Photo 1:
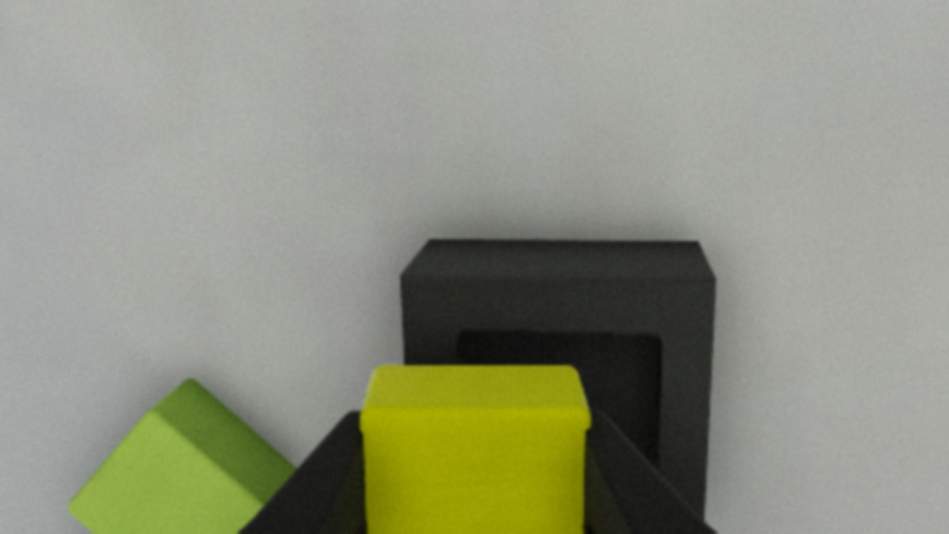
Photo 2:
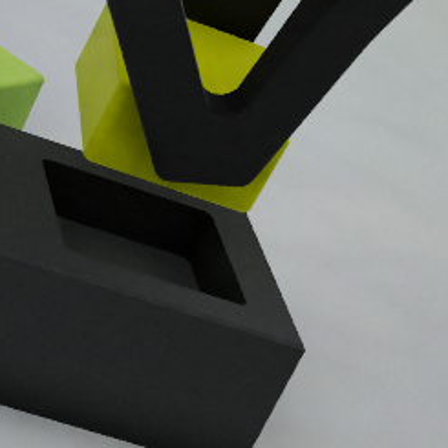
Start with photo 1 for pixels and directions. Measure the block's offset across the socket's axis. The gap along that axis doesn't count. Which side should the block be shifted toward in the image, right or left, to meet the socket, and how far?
Right, 11 mm
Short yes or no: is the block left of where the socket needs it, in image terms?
Yes
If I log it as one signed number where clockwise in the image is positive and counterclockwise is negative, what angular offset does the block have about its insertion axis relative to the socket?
2°
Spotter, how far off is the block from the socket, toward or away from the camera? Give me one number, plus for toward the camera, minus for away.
-2 mm
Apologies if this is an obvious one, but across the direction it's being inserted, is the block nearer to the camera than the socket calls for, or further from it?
further
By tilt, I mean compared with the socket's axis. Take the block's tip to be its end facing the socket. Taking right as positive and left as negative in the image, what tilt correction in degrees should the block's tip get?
8°
